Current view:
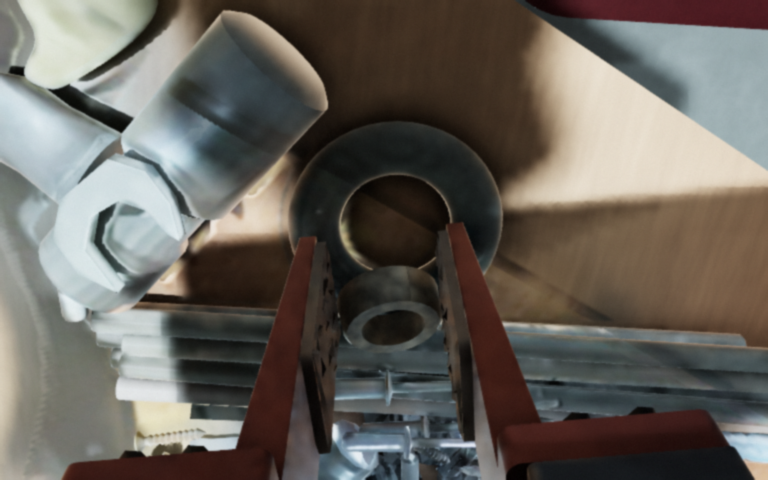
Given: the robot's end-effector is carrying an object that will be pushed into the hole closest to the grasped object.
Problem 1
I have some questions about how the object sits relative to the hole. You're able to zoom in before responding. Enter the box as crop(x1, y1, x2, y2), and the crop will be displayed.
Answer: crop(190, 90, 560, 460)
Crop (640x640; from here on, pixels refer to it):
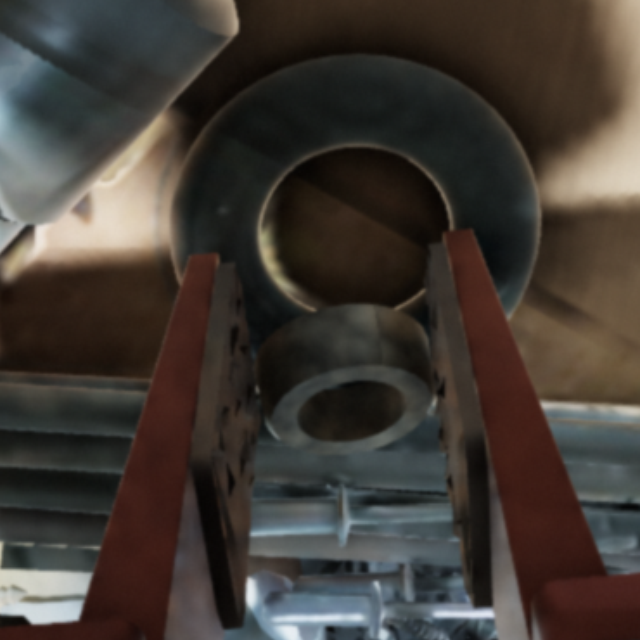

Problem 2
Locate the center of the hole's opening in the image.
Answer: (357, 249)

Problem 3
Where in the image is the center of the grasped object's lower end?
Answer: (341, 358)

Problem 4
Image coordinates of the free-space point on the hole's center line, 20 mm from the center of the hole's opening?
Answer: (364, 318)

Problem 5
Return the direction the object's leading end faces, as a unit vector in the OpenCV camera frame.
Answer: [-0.15, -0.76, 0.63]

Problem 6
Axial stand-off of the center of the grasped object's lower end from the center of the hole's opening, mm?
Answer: 13.4 mm

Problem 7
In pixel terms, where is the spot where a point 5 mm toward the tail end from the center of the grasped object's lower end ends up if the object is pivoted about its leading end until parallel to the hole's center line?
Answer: (343, 378)

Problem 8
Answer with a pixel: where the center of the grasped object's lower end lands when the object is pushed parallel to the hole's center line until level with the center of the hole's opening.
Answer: (338, 310)

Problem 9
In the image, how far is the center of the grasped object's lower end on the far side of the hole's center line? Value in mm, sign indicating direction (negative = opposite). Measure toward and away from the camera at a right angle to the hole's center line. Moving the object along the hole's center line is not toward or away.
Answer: +9.2

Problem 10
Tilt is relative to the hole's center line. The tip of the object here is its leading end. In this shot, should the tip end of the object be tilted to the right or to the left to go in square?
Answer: It should be tilted to the right.

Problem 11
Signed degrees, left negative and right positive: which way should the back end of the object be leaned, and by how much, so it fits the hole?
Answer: -5°

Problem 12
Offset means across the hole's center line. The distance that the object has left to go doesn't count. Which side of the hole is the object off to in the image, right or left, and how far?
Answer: Left, 3.4 mm

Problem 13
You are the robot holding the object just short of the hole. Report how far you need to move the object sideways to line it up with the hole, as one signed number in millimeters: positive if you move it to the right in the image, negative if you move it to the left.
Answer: +3.4 mm

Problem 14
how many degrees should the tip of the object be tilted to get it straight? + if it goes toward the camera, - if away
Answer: -26°

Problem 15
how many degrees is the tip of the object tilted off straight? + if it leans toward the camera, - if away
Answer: +26°
